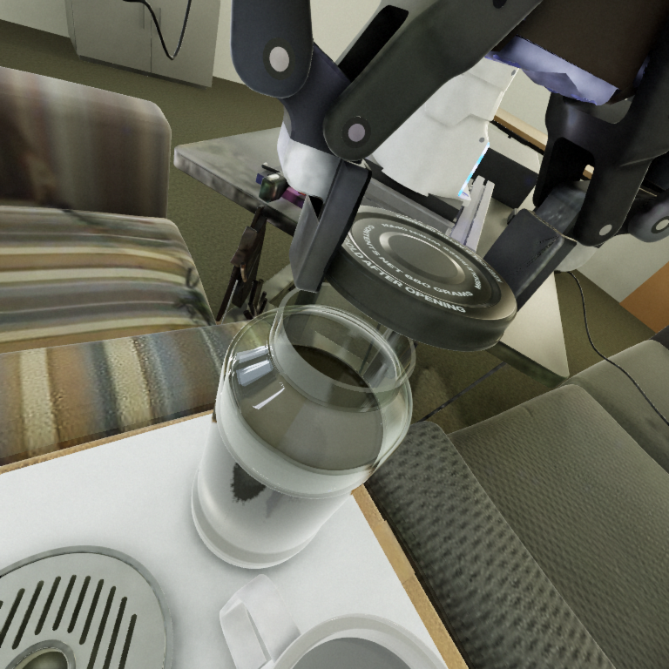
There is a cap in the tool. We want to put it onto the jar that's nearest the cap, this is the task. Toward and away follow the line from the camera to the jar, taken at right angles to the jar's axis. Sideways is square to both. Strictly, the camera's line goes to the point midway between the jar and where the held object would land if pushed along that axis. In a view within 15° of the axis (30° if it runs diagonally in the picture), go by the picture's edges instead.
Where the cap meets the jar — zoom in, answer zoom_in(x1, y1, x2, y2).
zoom_in(160, 130, 550, 520)
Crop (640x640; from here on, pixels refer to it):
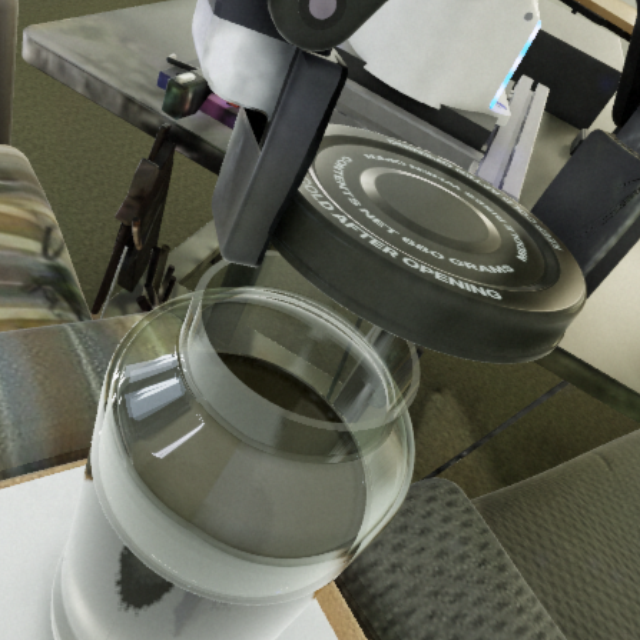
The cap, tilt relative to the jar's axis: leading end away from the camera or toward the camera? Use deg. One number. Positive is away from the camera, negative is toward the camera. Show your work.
If it were straight, the cap would be seen about 62° from end-on
It's seen about 67° from end-on
Its upper end leans 67 - 62 = 5° away from the camera, so its leading end points toward the camera
So: -5
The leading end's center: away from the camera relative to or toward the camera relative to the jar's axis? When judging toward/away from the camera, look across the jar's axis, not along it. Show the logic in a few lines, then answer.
Leading end at (408, 246), jar at (311, 329)
Gap along the axis ≈ 35.3 mm
Pushed straight on, it lands at (338, 359)
Its miss has a component of 12.3 px toward the camera
Scale that way ≈ 2.61 px/mm
Offset = 12.3 / 2.61 = 4.7 mm
So: Toward
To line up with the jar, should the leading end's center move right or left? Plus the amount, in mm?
9.3 mm left
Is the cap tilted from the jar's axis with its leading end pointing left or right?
Right
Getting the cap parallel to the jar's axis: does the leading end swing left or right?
Left
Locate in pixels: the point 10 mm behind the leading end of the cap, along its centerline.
(433, 204)
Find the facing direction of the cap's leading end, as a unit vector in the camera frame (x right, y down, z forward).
[-0.34, 0.73, 0.59]
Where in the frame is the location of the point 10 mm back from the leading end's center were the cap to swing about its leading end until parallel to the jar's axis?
(433, 206)
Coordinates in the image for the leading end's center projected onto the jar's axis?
(374, 215)
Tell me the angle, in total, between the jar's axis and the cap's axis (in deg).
5
